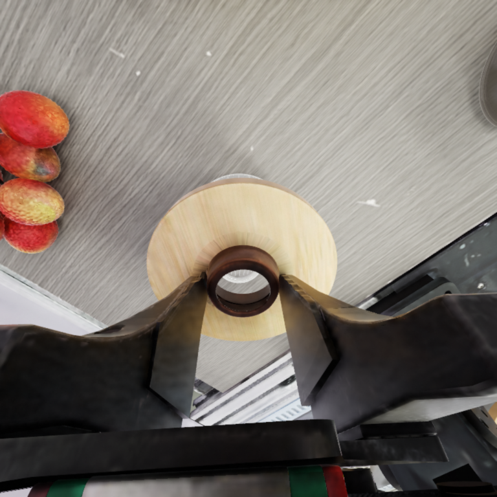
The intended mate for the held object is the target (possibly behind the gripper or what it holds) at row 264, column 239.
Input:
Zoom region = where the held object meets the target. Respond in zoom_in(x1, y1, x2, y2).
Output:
zoom_in(120, 100, 380, 360)
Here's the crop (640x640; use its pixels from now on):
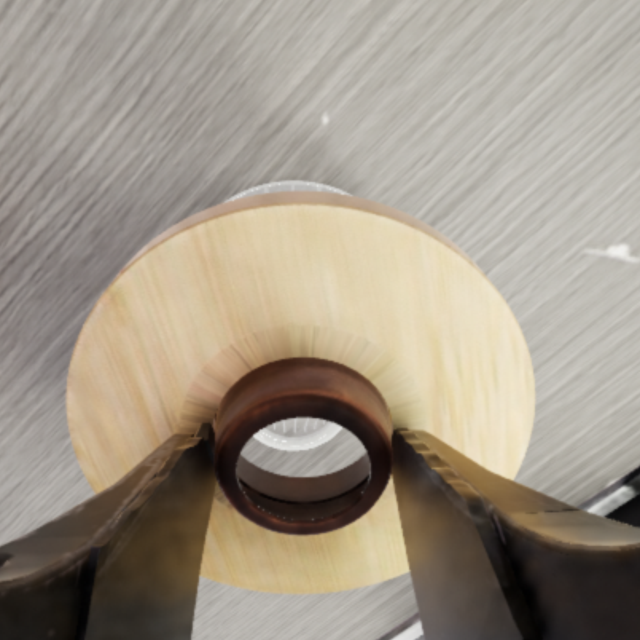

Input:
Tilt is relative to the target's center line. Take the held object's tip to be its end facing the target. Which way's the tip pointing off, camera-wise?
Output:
Toward the camera.

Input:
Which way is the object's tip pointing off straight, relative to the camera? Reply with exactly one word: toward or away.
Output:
toward
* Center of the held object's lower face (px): (303, 410)
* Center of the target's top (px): (293, 403)
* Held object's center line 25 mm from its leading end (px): (303, 467)
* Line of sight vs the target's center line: 30 deg
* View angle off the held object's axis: 33 deg
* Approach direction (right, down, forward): [-0.03, -0.45, 0.89]
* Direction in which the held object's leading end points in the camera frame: [-0.03, -0.48, 0.88]
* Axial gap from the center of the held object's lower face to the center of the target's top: 3.9 mm
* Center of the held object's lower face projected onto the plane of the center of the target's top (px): (303, 403)
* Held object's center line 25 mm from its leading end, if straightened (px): (303, 464)
